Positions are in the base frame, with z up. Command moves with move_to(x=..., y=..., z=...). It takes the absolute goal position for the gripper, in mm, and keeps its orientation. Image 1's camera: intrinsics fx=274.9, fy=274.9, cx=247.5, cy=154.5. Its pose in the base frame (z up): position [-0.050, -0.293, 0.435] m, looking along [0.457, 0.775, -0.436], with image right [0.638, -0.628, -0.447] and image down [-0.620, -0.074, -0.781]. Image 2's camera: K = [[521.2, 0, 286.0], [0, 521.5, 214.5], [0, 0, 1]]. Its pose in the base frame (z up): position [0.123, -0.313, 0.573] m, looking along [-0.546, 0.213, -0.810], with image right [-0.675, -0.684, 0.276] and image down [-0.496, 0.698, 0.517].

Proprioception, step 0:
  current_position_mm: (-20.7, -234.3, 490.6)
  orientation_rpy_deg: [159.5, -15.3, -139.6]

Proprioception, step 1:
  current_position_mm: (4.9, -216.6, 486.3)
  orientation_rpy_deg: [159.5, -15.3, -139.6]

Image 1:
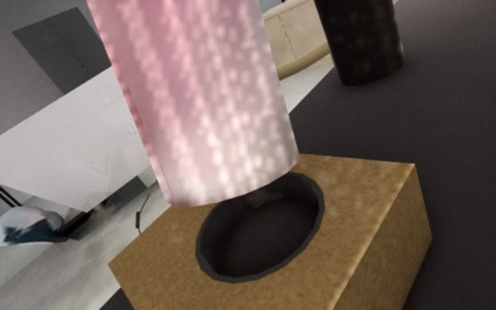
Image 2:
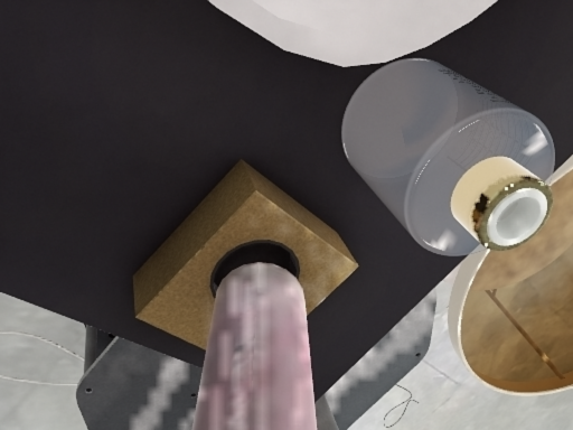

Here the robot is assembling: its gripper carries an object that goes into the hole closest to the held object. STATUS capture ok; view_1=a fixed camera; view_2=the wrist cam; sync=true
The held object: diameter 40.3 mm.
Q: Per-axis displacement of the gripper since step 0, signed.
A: (25.6, 17.7, -4.3)
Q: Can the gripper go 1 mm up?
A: move_to(x=4.9, y=-216.6, z=487.3)
